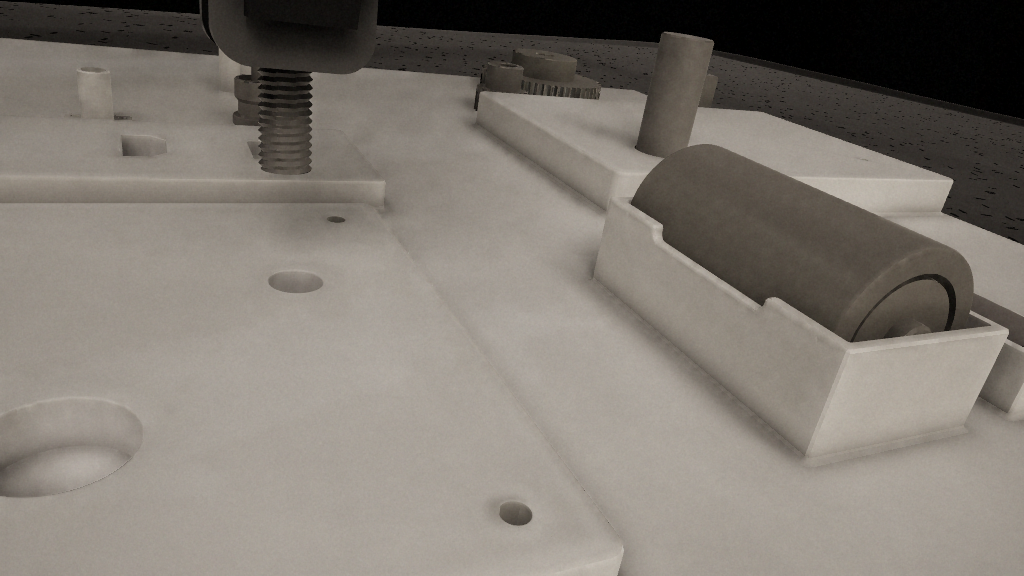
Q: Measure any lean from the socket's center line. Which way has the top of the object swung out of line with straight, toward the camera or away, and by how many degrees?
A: Away from the camera, 4.9°
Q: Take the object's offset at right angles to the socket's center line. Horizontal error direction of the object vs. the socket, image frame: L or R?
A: L
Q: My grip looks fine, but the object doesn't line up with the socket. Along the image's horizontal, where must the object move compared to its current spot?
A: To the right of it.
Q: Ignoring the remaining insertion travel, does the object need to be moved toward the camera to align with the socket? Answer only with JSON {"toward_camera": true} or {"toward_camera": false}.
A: {"toward_camera": true}
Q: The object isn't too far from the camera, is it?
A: Yes, it is.
